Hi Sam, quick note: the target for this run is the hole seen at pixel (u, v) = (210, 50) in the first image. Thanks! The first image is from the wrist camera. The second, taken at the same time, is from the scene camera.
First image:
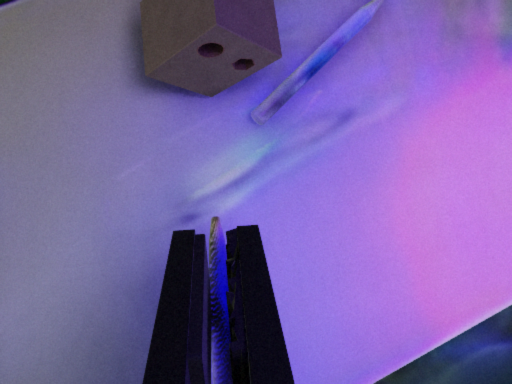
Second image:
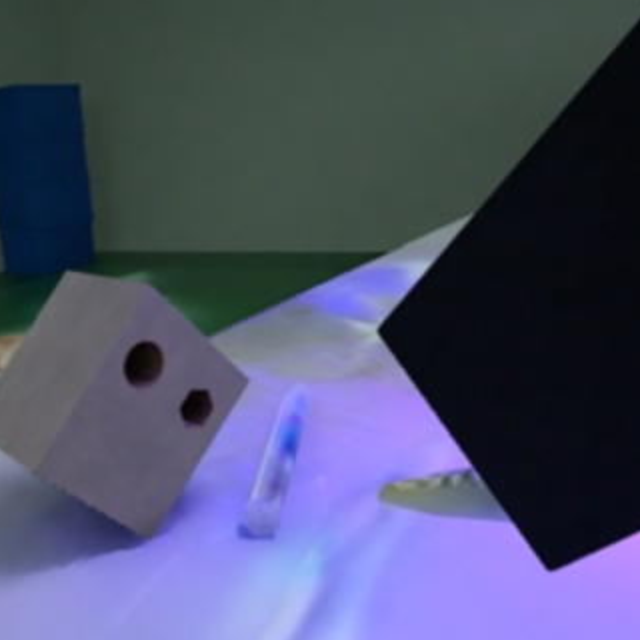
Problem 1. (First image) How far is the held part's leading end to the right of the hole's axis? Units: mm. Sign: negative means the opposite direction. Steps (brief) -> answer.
Leading end at (215, 217), hole at (210, 50)
Gap along the axis ≈ 64.5 mm
Pushed straight in, it lands at (198, 58)
Its miss has a component of 12.9 px left
Scale that way ≈ 2.56 px/mm
Offset = 12.9 / 2.56 = 5.0 mm
=> -5.0

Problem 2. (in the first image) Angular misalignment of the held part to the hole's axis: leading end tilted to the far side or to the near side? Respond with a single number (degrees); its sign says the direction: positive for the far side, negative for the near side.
22

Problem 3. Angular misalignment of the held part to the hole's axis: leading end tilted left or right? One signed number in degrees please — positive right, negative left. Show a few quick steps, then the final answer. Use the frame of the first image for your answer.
Leading end at (215, 217)
50 mm back along its center line: (225, 360)
If it were straight, that would be at (230, 362)
The difference has a component of 4.1 px left
At about 3.15 px/mm, that's 4.1 / 3.15 = 1.3 mm
Its tail end leans asin(1.3 / 50) = 1° that way, so its leading end points right
=> 1

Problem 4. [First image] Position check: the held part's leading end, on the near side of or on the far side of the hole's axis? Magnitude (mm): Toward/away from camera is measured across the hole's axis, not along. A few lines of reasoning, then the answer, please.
The first image: leading end at (215, 217), hole at (210, 50)
The second image: leading end at (384, 496), hole at (144, 365)
Let g be the gap along the axis, d the offset away from the first image's camera, and s the offset to the right in the first image
s ≈ -5.0 mm
In the first image it looks 57.6 mm out along the axis: 0.85 g + 0.52 d + 0.01 s = 57.6
In the second image it looks 6.7 mm across the axis (down is positive): 0.89 d - 0.45 s = 6.7
Solving: g = 64.8 mm, d = 5.0 mm
=> 5.0 mm to the far side
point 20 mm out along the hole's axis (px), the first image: (216, 97)
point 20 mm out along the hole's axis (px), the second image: (204, 384)
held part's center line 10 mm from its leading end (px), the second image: (447, 494)
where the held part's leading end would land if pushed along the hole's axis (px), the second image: (125, 393)

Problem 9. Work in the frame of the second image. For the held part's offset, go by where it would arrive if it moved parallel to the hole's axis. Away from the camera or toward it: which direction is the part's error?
Toward the camera.
